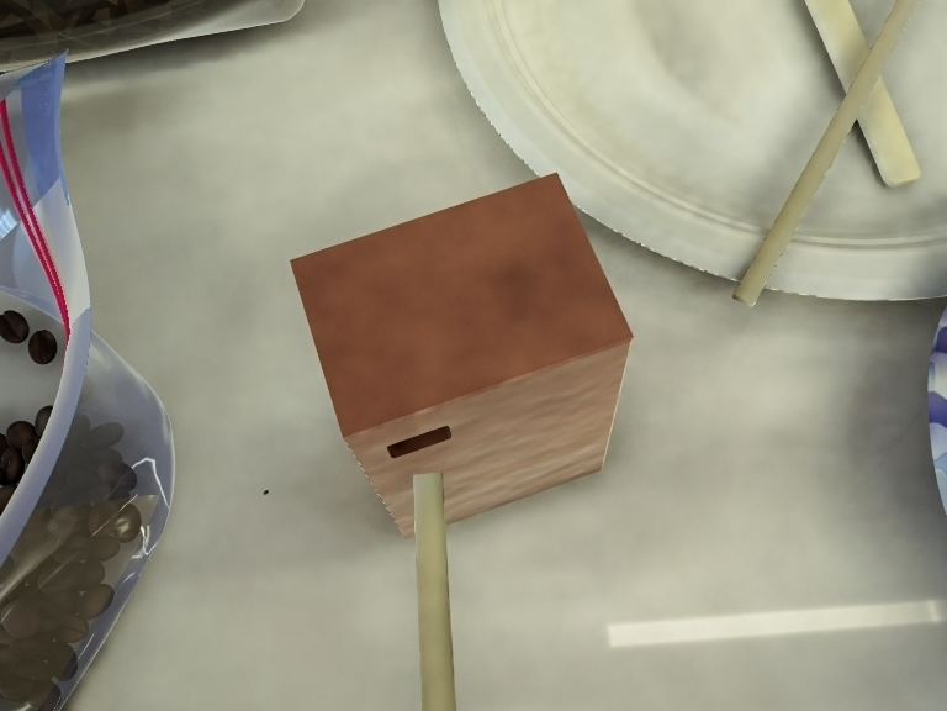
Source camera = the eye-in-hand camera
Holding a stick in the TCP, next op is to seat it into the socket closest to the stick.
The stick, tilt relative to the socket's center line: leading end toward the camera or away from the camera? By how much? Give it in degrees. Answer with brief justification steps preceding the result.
If it were straight, the stick would be seen about 73° from end-on
It's seen about 64° from end-on
Its rear end leans 73 - 64 = 9° toward the camera, so its leading end points away from the camera
So: 9° away

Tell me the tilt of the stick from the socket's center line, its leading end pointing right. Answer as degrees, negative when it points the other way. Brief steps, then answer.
Leading end at (428, 475)
30 mm back along its center line: (444, 644)
If it were straight, that would be at (483, 640)
The difference has a component of 37.4 px left
At about 6.18 px/mm, that's 37.4 / 6.18 = 6.1 mm
Its rear end leans asin(6.1 / 30) = 12° that way, so its leading end points right
So: 12

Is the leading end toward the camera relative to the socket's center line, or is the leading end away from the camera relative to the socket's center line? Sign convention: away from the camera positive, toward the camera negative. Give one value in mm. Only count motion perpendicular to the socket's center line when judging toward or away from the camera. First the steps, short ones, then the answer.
Leading end at (428, 475), socket at (419, 442)
Gap along the axis ≈ 5.6 mm
Pushed straight in, it lands at (418, 447)
Its miss has a component of 4.0 px away from the camera
Scale that way ≈ 1.83 px/mm
Offset = 4.0 / 1.83 = 2.2 mm
So: 2.2
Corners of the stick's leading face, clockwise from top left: (412, 475), (442, 470), (443, 475), (414, 479)
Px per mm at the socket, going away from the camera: 1.9
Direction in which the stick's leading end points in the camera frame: [-0.12, -0.83, 0.54]
